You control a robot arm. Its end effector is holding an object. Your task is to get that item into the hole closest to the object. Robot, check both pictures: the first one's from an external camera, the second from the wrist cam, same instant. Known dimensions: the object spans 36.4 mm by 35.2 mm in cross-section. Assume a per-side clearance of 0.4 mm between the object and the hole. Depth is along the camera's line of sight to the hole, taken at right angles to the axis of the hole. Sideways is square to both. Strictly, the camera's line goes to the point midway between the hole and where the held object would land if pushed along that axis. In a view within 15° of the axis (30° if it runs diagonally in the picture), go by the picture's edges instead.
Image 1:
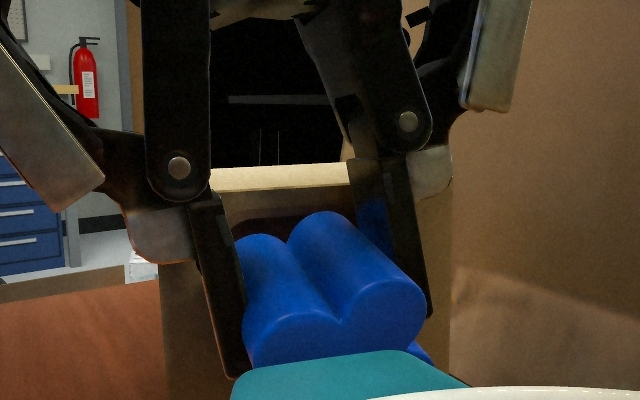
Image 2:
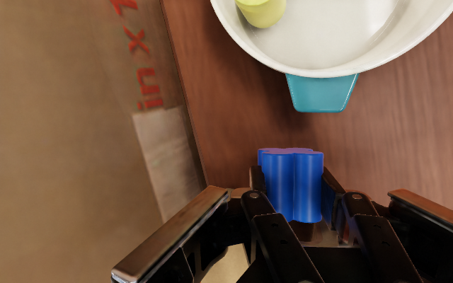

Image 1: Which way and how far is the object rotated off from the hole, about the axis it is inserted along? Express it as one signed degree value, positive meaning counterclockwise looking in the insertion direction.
+14°
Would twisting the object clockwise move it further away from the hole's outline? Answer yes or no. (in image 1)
No
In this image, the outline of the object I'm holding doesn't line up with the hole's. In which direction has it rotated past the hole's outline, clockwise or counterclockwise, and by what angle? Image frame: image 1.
Counterclockwise, 14°.
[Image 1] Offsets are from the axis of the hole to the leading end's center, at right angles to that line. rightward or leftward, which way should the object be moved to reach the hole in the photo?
leftward
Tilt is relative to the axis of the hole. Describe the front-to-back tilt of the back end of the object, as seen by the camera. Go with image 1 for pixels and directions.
Leaning away from the camera
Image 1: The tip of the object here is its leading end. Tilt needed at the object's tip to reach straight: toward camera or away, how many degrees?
Away, 10°
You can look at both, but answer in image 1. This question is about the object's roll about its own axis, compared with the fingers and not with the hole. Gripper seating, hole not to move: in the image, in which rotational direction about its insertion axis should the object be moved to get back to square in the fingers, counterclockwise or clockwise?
Clockwise
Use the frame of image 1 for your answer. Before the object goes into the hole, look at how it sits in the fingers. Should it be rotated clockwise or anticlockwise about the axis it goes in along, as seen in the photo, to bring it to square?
It should be rotated clockwise.
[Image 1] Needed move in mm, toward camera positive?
-1.4 mm
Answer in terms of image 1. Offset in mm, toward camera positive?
1.4 mm
